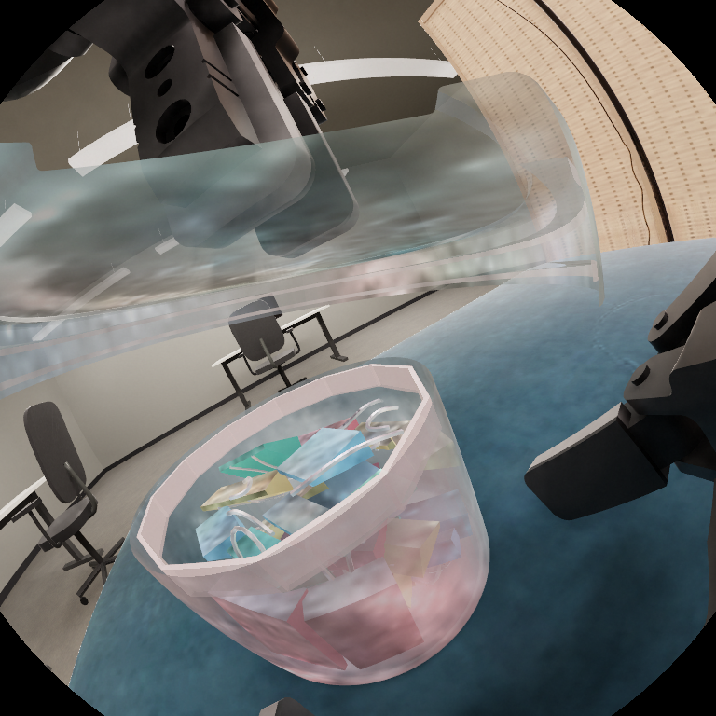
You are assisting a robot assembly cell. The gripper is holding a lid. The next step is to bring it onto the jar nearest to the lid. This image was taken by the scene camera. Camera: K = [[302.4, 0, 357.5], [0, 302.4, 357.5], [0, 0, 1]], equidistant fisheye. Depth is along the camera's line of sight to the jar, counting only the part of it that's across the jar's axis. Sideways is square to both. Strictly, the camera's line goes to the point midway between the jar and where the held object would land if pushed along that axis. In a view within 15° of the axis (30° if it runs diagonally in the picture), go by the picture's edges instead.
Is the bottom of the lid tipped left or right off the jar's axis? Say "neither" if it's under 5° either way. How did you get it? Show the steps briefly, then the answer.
Bottom at [259, 323]
10 mm back along its center line: [249, 269]
If it were straight, that would be at [236, 274]
The difference has a component of 13.9 px right
At about 5.46 px/mm, that's 13.9 / 5.46 = 2.5 mm
Its tail end leans asin(2.5 / 10) = 14° that way, so its bottom points left
Answer: Left
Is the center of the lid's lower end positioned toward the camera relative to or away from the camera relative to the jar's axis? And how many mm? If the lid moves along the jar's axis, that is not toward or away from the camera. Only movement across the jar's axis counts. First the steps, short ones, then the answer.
Bottom at [259, 323], jar at [268, 441]
Gap along the axis ≈ 29.4 mm
Pushed straight on, it lands at [330, 455]
Its miss has a component of 43.0 px toward the camera
Scale that way ≈ 1.54 px/mm
Offset = 43.0 / 1.54 = 27.9 mm
Answer: Toward, 27.9 mm
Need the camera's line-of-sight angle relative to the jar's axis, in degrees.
71°
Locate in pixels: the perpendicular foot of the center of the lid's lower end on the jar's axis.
[216, 349]
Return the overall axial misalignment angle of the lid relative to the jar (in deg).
16°
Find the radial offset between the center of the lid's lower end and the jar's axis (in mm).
30.0 mm
